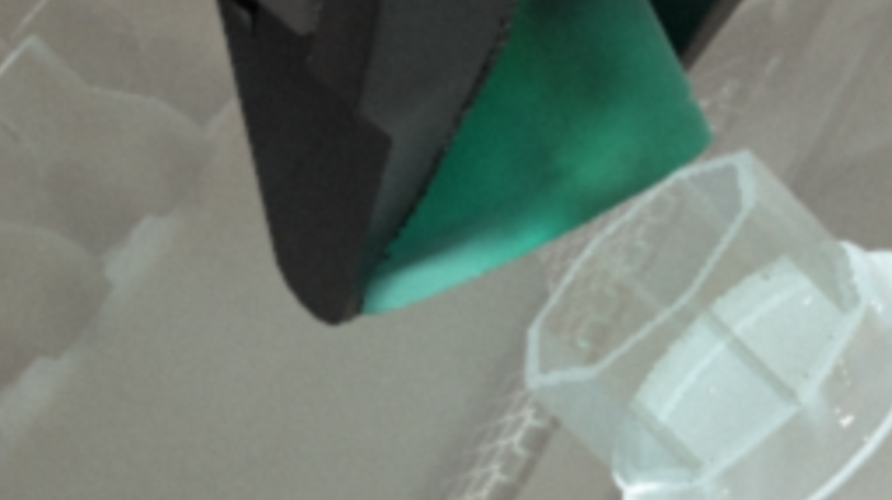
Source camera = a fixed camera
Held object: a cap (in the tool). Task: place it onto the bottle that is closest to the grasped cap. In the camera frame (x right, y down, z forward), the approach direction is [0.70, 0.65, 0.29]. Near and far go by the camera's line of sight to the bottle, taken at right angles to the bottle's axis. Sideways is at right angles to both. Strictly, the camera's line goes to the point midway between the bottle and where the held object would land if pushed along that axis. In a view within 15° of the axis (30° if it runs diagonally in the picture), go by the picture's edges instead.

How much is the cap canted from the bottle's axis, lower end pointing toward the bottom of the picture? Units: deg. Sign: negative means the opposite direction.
+19
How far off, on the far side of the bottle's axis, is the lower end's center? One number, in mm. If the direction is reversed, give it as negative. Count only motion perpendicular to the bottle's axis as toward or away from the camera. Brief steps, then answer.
Lower end at (535, 228), bottle at (637, 267)
Gap along the axis ≈ 7.8 mm
Pushed straight on, it lands at (602, 294)
Its miss has a component of 5.7 px further from the camera
Scale that way ≈ 4.27 px/mm
Offset = 5.7 / 4.27 = 1.3 mm
Answer: +1.3
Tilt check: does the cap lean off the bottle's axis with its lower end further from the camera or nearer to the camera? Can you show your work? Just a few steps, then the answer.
If it were straight, the cap would be seen about 73° from end-on
It's seen about 85° from end-on
Its rear end leans 85 - 73 = 12° further from the camera, so its lower end points nearer to the camera
Answer: Nearer
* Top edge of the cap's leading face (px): (714, 139)
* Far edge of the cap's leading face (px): (514, 221)
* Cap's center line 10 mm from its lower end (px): (479, 112)
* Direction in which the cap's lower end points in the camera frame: [0.45, 0.89, 0.12]
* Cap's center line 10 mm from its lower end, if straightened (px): (446, 140)
